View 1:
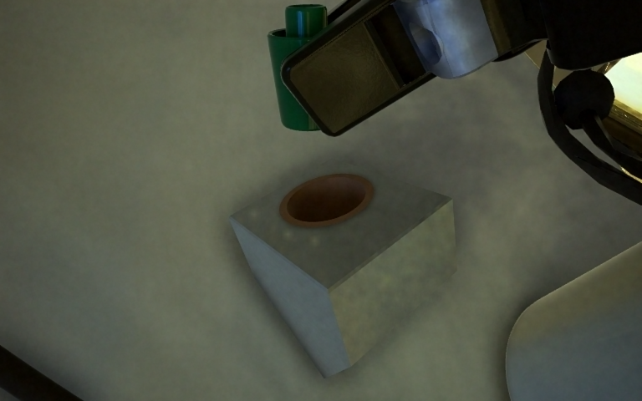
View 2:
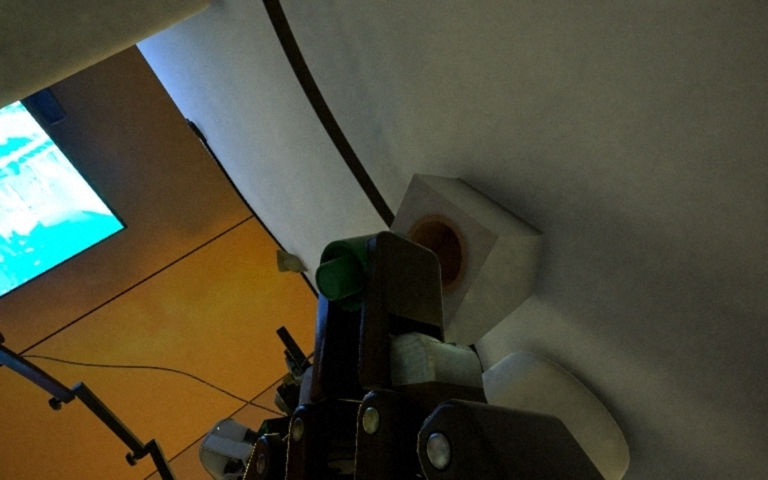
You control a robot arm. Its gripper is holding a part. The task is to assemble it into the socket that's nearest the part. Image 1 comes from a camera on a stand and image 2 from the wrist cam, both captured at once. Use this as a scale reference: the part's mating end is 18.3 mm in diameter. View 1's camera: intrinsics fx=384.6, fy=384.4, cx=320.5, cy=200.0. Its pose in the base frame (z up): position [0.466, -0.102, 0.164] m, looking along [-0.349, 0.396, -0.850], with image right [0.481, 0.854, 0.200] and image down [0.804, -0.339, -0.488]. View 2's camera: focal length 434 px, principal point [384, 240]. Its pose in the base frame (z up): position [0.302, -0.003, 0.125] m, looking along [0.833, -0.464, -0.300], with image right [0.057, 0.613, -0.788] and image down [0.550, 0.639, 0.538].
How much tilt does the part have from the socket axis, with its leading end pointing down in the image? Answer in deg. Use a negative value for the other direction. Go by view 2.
-12
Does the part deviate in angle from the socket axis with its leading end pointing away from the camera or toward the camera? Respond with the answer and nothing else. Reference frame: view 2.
Away
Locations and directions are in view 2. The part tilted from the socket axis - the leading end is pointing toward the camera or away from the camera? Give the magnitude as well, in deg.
3° away
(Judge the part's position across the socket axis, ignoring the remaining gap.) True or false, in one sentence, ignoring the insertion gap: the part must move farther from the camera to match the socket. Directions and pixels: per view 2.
True, it must move farther from the camera.
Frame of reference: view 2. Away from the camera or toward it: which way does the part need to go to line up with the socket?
away
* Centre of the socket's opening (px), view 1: [325, 197]
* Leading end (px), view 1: [310, 121]
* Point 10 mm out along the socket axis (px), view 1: [317, 167]
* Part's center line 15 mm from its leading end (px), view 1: [308, 62]
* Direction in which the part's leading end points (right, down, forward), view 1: [0.02, 0.86, 0.51]
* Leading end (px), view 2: [397, 256]
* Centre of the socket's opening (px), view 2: [433, 255]
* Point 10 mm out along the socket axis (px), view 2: [413, 256]
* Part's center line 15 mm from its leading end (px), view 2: [362, 269]
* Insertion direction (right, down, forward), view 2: [0.73, -0.02, 0.69]
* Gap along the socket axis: 21.7 mm
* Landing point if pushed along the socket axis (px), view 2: [444, 253]
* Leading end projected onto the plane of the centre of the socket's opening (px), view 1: [328, 189]
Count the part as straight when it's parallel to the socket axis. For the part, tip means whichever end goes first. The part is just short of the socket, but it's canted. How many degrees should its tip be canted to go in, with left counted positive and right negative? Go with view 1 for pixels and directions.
-12°
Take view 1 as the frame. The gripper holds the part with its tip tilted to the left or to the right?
The tip is tilted to the left.
